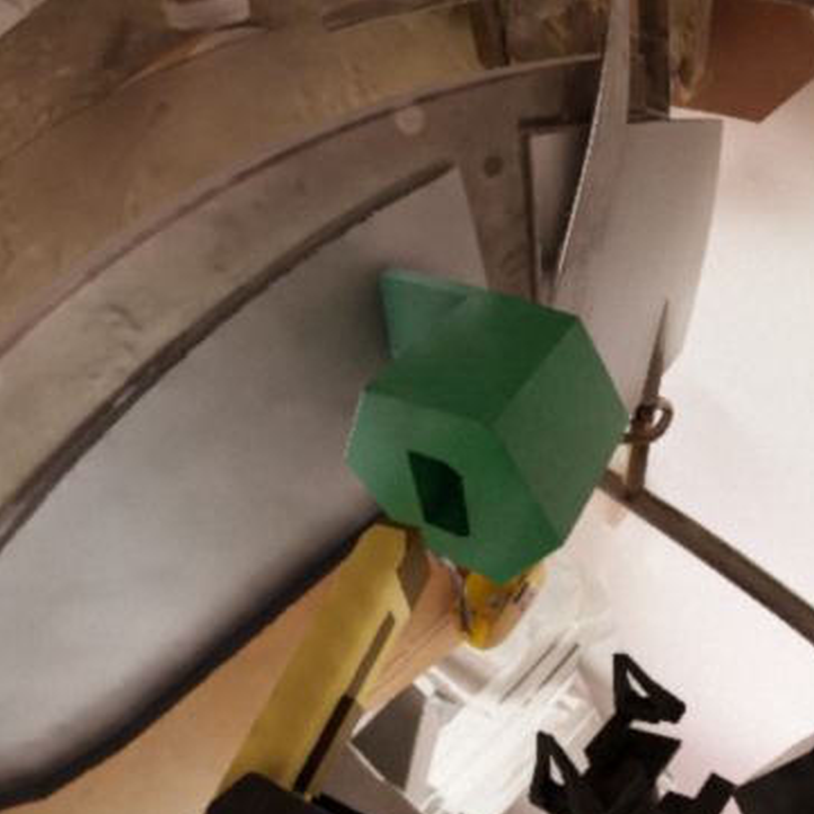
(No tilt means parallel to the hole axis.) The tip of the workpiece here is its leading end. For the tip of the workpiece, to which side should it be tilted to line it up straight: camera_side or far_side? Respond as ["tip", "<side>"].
["tip", "camera_side"]
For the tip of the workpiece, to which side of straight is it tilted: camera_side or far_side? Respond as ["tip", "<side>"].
["tip", "far_side"]
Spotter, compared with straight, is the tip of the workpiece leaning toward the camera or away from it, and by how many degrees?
Away from the camera, 5°
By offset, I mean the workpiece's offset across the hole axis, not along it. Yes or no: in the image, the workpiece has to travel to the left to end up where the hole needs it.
Yes
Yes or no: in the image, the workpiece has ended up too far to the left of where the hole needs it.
No
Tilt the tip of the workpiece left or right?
Right
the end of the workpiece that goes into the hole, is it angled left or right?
left
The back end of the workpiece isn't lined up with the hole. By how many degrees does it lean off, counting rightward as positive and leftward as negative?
+9°
